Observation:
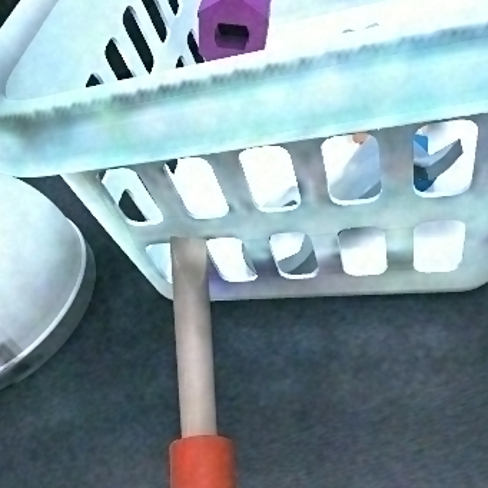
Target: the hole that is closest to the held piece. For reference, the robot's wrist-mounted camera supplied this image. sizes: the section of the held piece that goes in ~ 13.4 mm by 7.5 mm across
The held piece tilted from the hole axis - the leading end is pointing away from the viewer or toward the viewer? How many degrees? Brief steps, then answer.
If it were straight, the held piece would be seen about 45° from end-on
It's seen about 51° from end-on
Its rear end leans 51 - 45 = 6° away from the viewer, so its leading end points toward the viewer
Final answer: toward, 6 degrees
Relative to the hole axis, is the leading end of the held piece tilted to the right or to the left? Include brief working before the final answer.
Leading end at (188, 239)
50 mm back along its center line: (195, 364)
If it were straight, that would be at (163, 353)
The difference has a component of 34.0 px to the right
At about 3.11 px/mm, that's 34.0 / 3.11 = 10.9 mm
Its rear end leans asin(10.9 / 50) = 13° that way, so its leading end points to the left
Final answer: left
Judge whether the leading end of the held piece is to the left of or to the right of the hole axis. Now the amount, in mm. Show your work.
Leading end at (188, 239), hole at (231, 36)
Gap along the axis ≈ 134.7 mm
Pushed straight in, it lands at (232, 36)
Its miss has a component of 0.8 px to the right
Scale that way ≈ 2.1 px/mm
Offset = 0.8 / 2.1 = 0.4 mm
Final answer: right, 0.4 mm
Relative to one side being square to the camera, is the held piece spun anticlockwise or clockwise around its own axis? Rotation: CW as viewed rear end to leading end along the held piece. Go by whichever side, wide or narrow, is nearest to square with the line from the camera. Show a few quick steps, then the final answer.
Across its leading end, its midline runs from (169, 237) to (206, 241)
Square to the camera, that would run from (169, 240) to (206, 238)
So it's rolled about 12° clockwise
Final answer: clockwise
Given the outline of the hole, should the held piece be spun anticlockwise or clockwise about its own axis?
anticlockwise
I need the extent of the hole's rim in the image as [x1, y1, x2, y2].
[214, 23, 248, 50]
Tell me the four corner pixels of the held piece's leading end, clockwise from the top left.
(170, 234), (207, 237), (205, 244), (169, 240)
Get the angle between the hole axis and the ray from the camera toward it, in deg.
27 degrees
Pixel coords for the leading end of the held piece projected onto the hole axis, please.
(187, 239)
